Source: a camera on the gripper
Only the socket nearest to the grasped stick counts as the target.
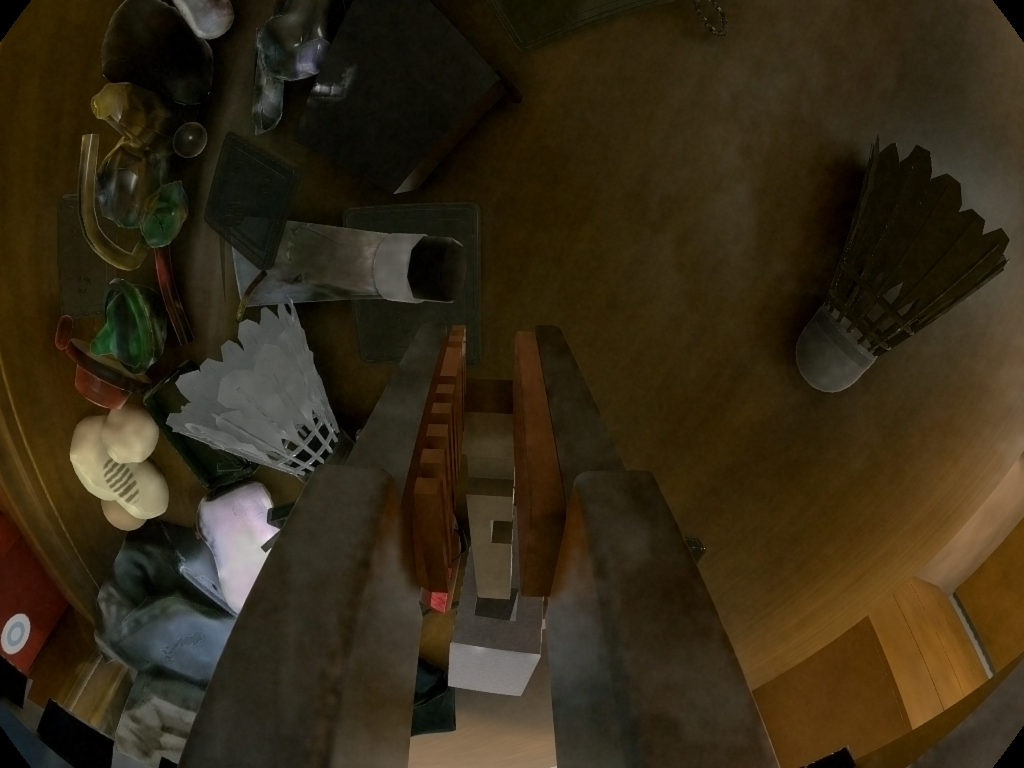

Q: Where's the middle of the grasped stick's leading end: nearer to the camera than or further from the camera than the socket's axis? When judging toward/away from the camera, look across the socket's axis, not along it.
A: nearer
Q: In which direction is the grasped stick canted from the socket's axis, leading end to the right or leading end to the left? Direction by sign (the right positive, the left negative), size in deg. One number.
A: 5.4
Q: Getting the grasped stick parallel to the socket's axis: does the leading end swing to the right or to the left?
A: left
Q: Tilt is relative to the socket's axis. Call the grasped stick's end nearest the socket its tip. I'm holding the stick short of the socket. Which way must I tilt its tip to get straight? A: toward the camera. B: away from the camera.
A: A
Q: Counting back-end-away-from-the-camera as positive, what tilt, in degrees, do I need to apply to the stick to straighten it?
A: 9.3 degrees
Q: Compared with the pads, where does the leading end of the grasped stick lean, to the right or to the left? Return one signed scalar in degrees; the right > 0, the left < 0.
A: 2.0
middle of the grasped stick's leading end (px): [495, 585]
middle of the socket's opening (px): [496, 601]
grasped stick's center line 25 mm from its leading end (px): [493, 543]
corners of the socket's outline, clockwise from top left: [479, 582], [518, 588], [515, 621], [473, 615]
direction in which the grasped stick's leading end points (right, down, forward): [-0.02, 0.79, 0.61]
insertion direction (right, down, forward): [-0.13, 0.86, 0.49]
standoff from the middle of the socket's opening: 20 mm
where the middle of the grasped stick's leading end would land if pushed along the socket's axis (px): [488, 616]
